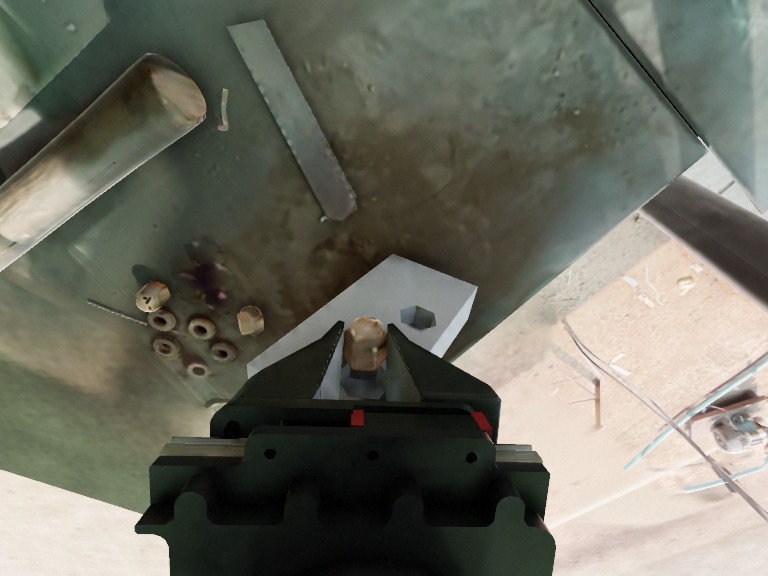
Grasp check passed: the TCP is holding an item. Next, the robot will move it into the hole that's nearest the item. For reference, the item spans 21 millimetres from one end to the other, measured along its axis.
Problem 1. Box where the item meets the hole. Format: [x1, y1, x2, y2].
[310, 310, 430, 430]
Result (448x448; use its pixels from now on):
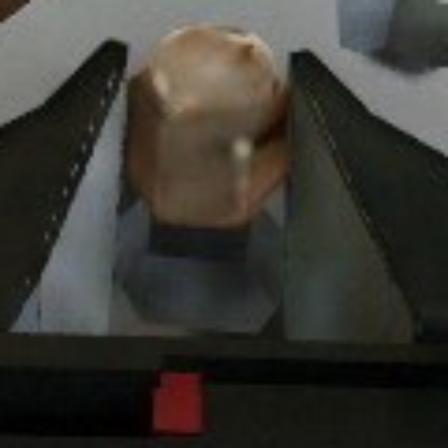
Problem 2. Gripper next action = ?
Swing the item's rear end 4° to the near side, pivoting on its leading end. Shift the item 5.2 mm to the near side. Then slide it straight in.
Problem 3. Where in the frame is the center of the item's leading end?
(202, 184)
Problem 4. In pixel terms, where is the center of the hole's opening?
(202, 255)
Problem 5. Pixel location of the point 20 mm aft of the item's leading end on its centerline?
(216, 46)
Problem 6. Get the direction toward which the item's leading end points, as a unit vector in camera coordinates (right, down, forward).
[-0.10, 0.86, 0.49]
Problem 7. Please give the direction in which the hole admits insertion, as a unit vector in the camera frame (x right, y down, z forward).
[-0.12, 0.82, 0.55]
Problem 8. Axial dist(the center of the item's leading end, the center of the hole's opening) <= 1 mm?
No
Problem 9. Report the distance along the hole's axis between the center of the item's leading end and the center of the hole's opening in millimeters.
6.5 mm
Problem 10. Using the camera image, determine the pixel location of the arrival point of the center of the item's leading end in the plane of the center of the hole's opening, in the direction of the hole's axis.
(197, 222)
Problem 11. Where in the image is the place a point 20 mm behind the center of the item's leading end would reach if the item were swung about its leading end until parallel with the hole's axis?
(219, 54)
